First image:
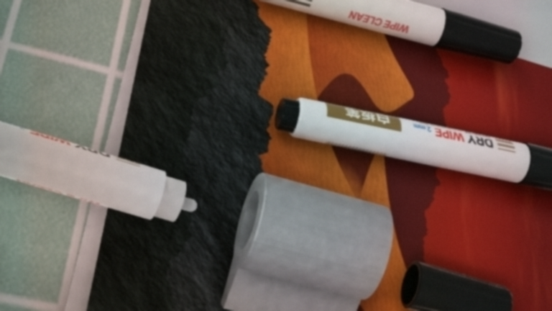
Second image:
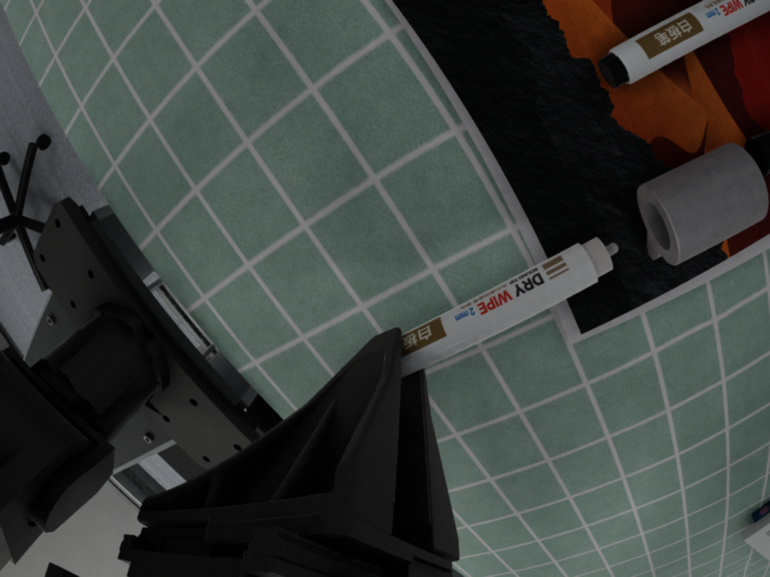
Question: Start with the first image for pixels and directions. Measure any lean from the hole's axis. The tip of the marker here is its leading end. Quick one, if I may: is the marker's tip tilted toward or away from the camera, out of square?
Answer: Away

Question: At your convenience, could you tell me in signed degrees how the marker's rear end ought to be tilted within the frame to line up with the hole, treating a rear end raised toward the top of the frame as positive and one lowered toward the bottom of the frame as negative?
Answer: -2°
